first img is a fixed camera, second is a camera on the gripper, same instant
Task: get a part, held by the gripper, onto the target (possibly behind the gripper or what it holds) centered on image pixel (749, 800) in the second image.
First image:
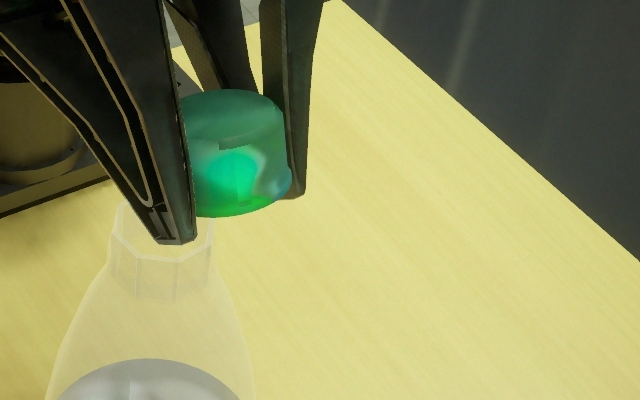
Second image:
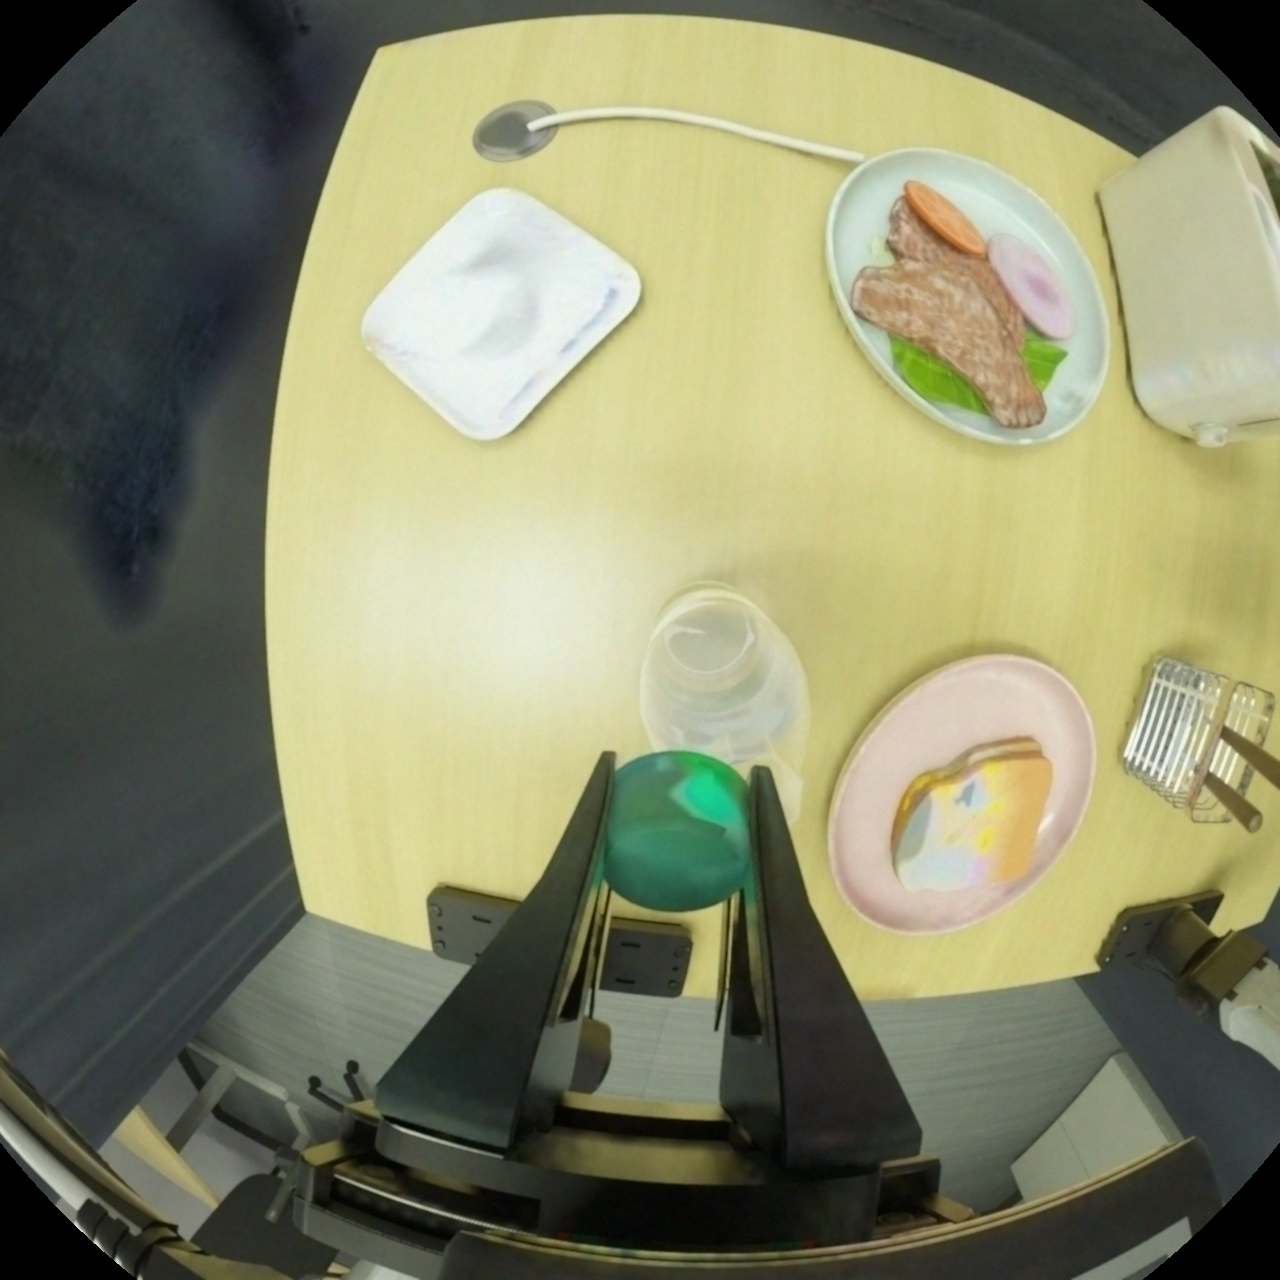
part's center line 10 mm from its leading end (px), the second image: [675, 841]
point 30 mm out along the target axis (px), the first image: [171, 128]
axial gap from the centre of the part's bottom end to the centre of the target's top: 5.8 mm
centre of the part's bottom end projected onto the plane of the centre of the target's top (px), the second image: [677, 794]
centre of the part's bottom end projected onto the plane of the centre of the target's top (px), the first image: [223, 201]

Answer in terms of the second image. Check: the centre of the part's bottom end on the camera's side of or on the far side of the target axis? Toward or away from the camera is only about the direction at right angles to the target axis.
camera's side

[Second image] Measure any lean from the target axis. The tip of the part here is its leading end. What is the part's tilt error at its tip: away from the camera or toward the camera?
The tip is off by 18.2° toward the camera.

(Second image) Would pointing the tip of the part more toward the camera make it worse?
Yes
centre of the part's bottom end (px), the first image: [225, 183]

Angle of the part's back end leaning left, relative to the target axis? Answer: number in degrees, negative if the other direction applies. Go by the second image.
3.8

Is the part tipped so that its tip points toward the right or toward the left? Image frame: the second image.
Its tip points toward the right.

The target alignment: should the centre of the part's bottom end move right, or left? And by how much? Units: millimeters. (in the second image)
15.9 mm right
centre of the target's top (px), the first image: [164, 224]
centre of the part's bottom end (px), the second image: [677, 806]

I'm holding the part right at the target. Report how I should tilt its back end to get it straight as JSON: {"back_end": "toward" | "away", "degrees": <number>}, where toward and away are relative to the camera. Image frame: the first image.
{"back_end": "toward", "degrees": 14.8}

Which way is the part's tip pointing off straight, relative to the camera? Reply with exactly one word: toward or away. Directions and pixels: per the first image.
toward
